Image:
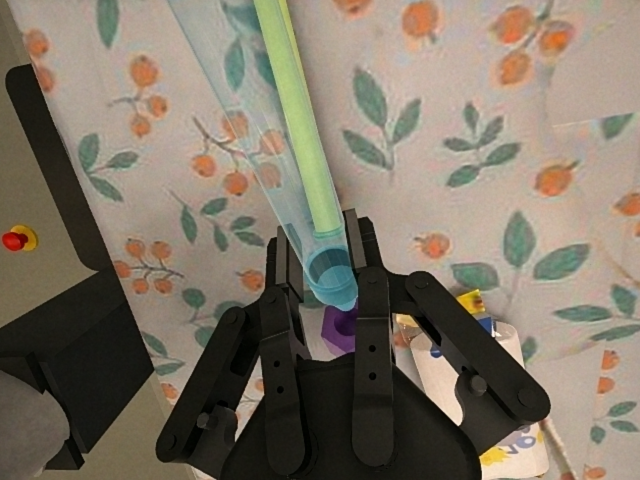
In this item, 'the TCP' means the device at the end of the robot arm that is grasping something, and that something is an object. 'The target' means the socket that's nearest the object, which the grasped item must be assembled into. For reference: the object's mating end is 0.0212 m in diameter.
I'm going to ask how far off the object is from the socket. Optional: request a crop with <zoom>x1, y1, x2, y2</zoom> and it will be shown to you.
<zoom>290, 230, 420, 360</zoom>
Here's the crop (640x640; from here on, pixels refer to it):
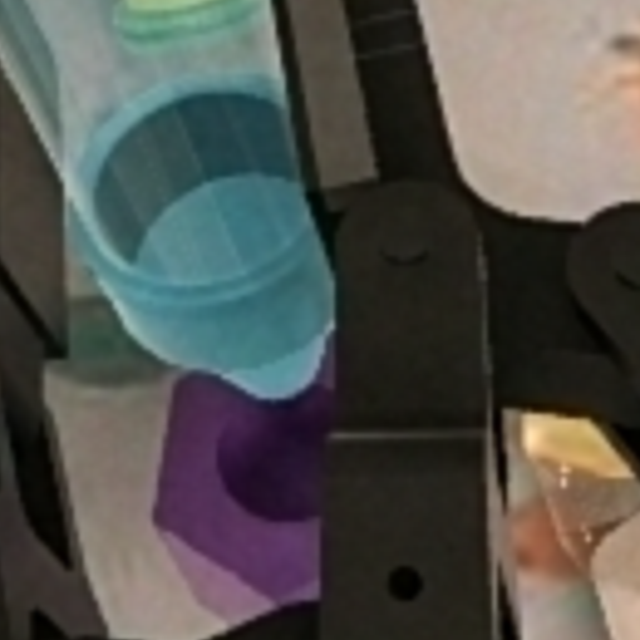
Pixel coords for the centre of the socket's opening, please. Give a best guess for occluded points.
(291, 450)
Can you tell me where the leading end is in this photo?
(278, 364)
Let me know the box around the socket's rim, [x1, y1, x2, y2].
[216, 381, 368, 523]
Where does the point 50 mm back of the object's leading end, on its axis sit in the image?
(187, 138)
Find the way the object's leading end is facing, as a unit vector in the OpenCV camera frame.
[0.26, 0.65, 0.71]
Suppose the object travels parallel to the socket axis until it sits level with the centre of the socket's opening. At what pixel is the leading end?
(308, 443)
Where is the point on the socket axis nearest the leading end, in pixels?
(260, 371)
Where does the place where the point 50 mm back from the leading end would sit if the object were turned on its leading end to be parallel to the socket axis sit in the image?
(192, 134)
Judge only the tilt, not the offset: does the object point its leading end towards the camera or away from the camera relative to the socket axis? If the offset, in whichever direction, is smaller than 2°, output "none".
none
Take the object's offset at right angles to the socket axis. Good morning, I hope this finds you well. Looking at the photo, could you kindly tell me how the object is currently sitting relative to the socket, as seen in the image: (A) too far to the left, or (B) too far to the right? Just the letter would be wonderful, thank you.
B
